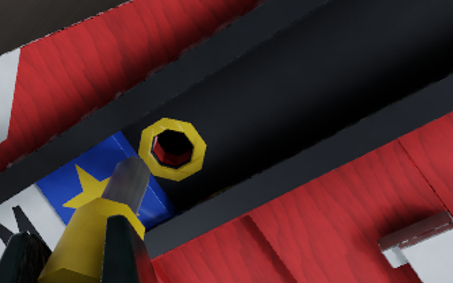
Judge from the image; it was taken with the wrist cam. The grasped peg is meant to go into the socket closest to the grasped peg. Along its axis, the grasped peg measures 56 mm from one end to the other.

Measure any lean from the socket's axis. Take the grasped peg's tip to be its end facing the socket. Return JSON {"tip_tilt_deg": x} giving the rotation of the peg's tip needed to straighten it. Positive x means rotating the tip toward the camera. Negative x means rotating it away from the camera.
{"tip_tilt_deg": -6}
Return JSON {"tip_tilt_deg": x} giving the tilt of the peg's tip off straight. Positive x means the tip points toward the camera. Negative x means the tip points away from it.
{"tip_tilt_deg": 6}
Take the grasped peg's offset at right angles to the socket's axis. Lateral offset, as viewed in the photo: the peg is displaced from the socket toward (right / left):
Left
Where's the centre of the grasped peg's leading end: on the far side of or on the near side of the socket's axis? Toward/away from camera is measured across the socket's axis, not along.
Far side
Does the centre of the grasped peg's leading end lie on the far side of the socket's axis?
Yes
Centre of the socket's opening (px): (171, 149)
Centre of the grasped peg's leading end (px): (135, 168)
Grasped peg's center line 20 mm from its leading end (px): (118, 206)
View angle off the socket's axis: 21°
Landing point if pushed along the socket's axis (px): (141, 153)
